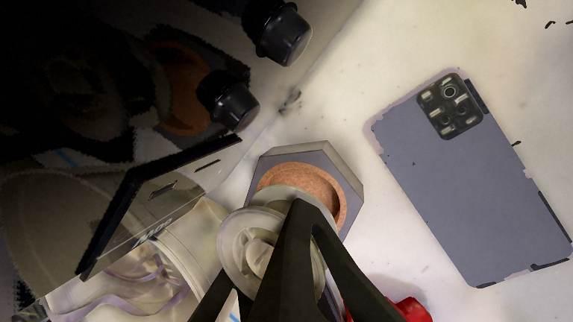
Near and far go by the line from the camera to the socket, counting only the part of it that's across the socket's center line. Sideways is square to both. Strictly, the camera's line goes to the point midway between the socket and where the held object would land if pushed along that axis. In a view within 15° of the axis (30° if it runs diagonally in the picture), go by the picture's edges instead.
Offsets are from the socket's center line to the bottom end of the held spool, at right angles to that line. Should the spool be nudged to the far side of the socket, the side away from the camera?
Yes
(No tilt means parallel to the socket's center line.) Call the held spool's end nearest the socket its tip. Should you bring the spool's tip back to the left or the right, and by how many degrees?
The left, 9°
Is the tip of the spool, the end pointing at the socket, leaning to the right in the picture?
Yes
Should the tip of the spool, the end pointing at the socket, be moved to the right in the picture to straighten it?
No
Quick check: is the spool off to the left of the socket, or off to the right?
It's off to the right.
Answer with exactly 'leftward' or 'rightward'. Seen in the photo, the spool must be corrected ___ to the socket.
leftward
